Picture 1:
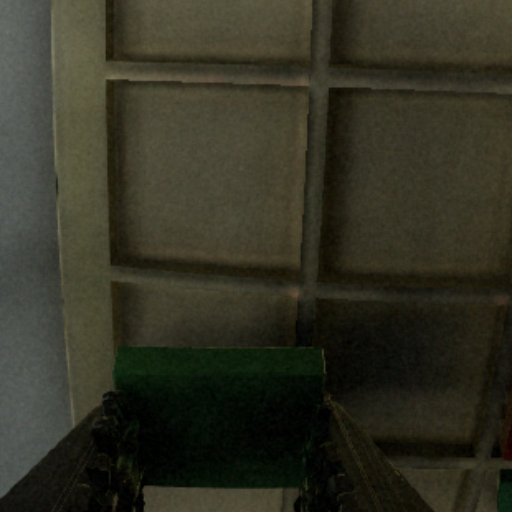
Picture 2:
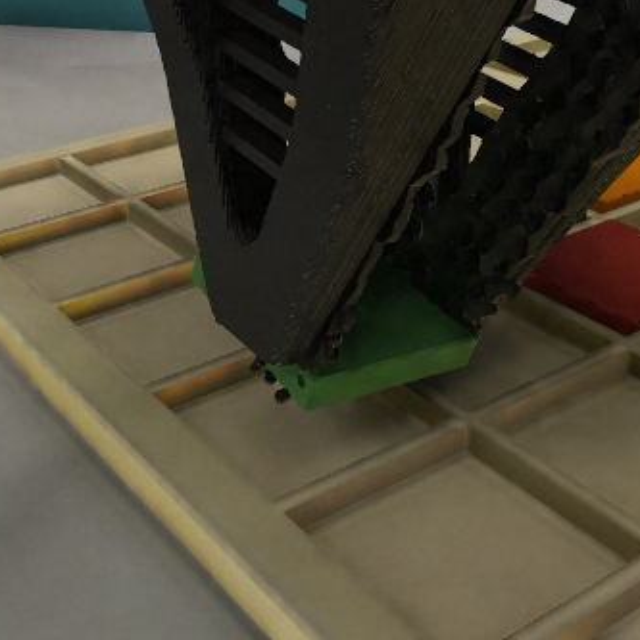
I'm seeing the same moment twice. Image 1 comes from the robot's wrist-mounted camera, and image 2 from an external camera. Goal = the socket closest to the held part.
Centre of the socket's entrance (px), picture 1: (201, 370)
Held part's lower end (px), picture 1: (221, 410)
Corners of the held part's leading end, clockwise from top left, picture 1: (116, 343), (323, 345), (311, 462), (137, 460)
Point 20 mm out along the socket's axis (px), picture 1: (169, 449)
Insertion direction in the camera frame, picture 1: [0.18, -0.19, 0.97]
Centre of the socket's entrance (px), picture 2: (297, 404)
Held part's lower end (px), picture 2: (327, 321)
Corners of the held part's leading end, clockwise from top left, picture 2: (187, 277), (345, 247), (468, 366), (303, 414)
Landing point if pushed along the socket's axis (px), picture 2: (328, 391)
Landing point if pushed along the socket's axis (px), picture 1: (233, 372)
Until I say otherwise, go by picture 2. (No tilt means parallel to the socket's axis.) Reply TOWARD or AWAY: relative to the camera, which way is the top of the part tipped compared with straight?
TOWARD
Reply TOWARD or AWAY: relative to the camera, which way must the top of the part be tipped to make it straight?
AWAY
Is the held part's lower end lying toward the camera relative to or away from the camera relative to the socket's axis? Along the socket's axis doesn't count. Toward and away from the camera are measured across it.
Away
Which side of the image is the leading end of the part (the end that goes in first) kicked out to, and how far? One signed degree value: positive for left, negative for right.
16°
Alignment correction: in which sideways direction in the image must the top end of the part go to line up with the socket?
Left
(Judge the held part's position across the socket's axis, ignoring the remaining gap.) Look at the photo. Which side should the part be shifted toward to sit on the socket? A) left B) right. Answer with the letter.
A
